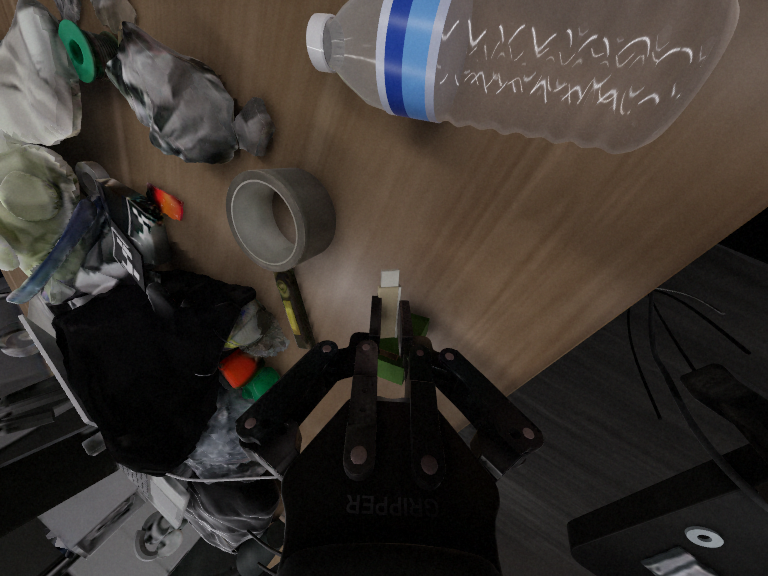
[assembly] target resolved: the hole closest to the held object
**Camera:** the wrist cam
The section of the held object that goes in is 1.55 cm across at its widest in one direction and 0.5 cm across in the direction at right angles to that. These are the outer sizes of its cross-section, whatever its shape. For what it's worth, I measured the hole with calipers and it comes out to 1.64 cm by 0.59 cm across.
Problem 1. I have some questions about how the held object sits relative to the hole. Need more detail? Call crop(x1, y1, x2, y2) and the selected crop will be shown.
crop(260, 260, 410, 410)
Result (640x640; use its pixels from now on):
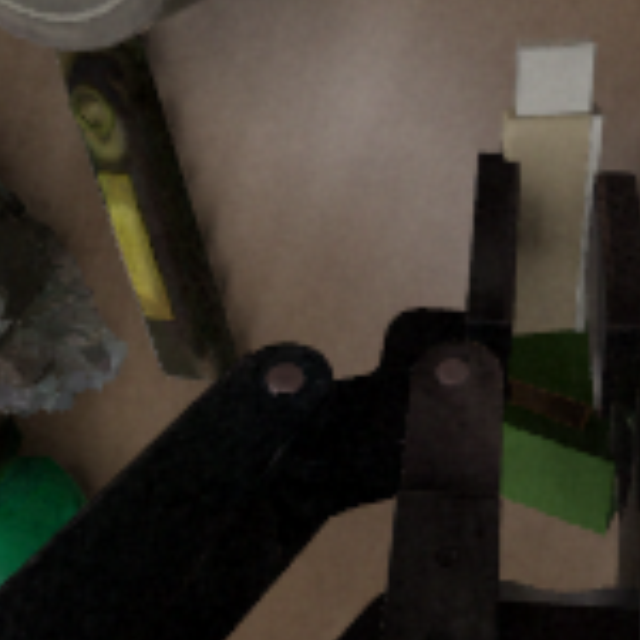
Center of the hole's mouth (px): (543, 402)
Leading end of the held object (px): (539, 326)
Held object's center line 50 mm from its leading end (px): (554, 75)
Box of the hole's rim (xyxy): [500, 380, 587, 425]
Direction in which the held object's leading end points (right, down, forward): [-0.04, 0.87, 0.49]
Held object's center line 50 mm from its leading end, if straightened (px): (561, 72)
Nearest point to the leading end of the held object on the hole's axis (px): (551, 313)
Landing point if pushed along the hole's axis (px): (532, 416)
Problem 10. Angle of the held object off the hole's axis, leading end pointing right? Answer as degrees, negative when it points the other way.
+1
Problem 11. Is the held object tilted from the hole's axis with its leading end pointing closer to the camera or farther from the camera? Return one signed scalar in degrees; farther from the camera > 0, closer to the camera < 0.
+1
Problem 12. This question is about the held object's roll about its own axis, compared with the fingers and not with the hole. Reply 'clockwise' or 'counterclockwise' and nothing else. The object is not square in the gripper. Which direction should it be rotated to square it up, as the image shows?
clockwise
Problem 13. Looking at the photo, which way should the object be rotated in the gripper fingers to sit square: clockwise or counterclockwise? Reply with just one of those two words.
clockwise
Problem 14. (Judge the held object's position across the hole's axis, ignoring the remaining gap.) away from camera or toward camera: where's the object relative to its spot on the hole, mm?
toward camera, 4 mm
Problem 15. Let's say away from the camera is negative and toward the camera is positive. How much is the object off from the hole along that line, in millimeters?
+4 mm
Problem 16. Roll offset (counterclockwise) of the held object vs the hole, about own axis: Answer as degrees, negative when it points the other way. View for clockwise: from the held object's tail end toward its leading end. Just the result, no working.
+35
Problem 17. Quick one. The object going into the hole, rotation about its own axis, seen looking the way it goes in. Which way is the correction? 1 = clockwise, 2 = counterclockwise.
1
